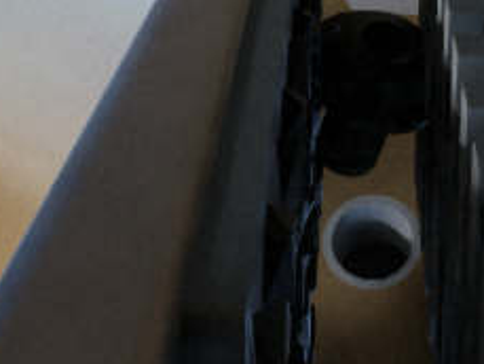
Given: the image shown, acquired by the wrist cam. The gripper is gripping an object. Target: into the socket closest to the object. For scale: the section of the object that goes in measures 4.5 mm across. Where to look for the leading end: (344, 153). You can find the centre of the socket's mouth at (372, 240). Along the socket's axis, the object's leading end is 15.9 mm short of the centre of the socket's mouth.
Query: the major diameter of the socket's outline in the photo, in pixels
82 px
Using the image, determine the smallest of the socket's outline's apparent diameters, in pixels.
76 px
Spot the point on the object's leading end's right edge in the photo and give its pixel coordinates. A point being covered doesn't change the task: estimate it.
(376, 156)
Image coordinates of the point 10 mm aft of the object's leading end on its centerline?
(382, 56)
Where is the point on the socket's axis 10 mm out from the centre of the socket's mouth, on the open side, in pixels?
(365, 175)
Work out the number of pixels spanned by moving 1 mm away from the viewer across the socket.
11.3
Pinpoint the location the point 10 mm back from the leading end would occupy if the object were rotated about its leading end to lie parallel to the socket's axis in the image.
(334, 66)
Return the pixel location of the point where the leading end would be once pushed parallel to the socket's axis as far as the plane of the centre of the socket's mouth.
(358, 260)
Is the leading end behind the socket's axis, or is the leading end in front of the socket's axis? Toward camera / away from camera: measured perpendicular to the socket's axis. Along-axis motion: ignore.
in front
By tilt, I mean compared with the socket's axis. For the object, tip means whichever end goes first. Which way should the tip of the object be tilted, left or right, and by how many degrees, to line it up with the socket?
Right, 18 degrees
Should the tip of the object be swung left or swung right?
It should be swung right.
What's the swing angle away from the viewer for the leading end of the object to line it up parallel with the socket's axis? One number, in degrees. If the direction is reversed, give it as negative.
5
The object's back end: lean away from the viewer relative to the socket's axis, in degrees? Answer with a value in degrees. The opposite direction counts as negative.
5
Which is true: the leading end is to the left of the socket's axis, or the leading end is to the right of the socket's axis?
left
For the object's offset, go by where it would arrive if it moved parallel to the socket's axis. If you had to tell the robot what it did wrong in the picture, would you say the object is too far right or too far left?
I'd say it's too far left.
